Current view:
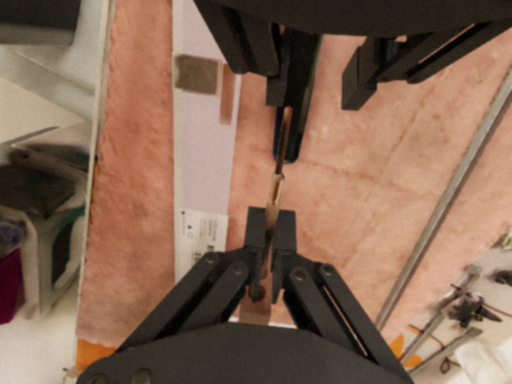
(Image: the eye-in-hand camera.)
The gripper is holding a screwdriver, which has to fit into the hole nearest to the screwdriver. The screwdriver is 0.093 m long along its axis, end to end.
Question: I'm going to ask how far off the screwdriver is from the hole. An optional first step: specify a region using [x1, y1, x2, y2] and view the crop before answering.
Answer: [210, 250, 310, 350]
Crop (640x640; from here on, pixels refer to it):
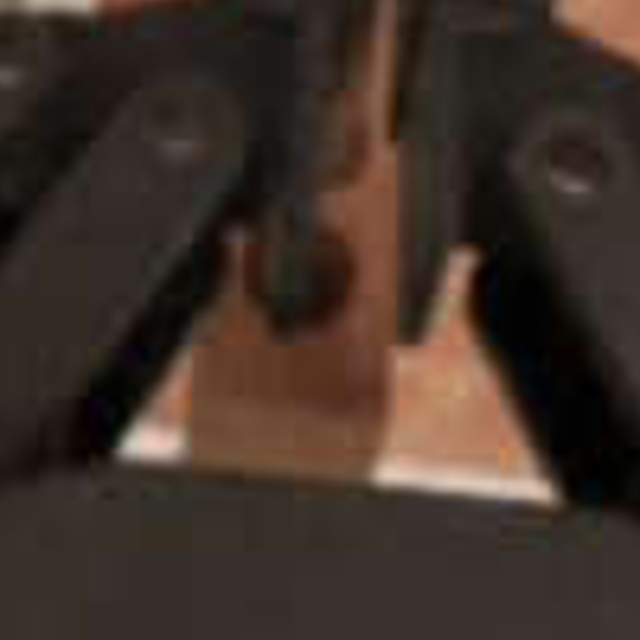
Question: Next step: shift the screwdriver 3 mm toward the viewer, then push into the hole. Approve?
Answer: No. That move goes the wrong way. Move the screwdriver 3 mm away from the viewer. Then slide it straight in.
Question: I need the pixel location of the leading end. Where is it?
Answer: [326, 149]
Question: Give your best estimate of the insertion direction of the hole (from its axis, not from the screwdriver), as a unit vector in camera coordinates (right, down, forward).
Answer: [-0.08, 0.72, 0.69]
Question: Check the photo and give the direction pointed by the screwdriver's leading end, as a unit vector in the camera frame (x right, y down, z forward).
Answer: [-0.08, 0.72, 0.69]
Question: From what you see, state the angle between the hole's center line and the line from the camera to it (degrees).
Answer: 26
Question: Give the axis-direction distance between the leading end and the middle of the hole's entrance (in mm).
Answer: 29
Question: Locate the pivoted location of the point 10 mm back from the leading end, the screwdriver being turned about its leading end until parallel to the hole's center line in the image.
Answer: [338, 85]
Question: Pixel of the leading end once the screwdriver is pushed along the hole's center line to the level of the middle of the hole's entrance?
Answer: [298, 303]
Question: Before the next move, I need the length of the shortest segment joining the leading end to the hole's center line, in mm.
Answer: 3
